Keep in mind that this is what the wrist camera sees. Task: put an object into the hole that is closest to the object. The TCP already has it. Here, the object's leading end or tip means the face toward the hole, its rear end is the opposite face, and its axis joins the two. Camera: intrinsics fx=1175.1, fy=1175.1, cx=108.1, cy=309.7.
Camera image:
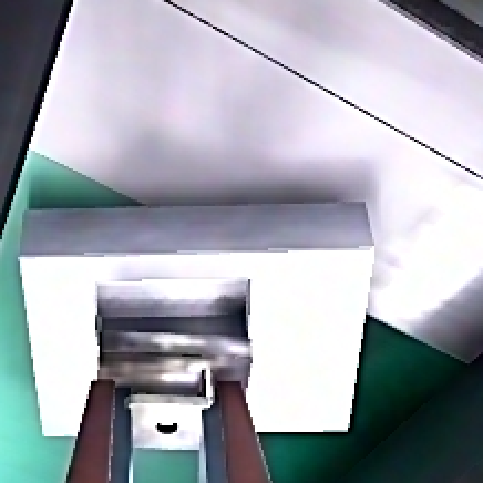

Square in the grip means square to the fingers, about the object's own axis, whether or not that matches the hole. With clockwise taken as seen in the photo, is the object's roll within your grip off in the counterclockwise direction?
No
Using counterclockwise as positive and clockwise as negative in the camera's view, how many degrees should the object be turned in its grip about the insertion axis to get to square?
+3.5°
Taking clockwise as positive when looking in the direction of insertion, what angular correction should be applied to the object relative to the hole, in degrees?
-4.7°
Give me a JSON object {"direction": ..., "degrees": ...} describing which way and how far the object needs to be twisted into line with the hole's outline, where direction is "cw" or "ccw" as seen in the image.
{"direction": "ccw", "degrees": 4.7}
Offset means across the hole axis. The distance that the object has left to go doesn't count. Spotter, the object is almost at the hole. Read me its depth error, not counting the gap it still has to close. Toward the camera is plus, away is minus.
-2.1 mm
